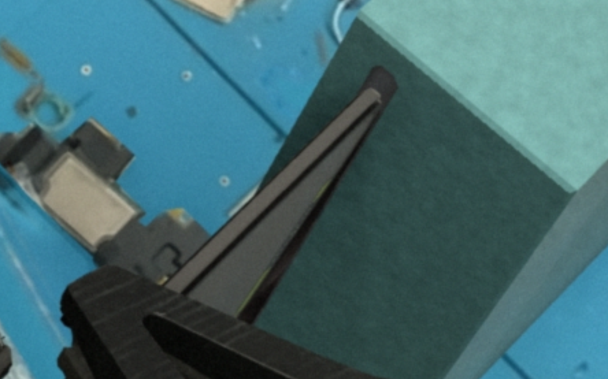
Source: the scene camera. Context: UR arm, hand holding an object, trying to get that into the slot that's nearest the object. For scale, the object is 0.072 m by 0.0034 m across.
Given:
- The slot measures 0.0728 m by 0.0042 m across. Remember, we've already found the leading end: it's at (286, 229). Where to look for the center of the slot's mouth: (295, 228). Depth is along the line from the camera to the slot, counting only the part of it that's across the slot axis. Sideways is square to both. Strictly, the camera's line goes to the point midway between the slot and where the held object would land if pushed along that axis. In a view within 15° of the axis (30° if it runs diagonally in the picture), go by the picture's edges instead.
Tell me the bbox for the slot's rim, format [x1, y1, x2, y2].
[217, 91, 382, 351]

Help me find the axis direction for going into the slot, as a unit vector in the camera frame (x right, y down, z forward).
[0.56, -0.50, 0.66]

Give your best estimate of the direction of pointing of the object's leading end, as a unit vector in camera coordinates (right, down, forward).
[0.40, -0.38, 0.83]

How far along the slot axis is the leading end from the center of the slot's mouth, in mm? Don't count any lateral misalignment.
8 mm

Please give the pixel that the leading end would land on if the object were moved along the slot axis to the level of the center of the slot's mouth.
(314, 202)

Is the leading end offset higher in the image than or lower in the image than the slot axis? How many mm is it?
1 mm higher

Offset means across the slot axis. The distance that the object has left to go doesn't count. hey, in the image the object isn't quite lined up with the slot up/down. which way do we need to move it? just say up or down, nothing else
down

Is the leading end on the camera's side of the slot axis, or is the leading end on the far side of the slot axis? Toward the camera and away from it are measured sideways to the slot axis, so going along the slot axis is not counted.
camera's side

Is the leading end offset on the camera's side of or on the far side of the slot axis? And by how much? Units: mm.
8 mm to the camera's side

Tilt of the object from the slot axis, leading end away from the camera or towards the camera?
away

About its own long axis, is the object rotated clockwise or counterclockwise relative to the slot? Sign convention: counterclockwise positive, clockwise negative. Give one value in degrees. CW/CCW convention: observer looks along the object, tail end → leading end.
0
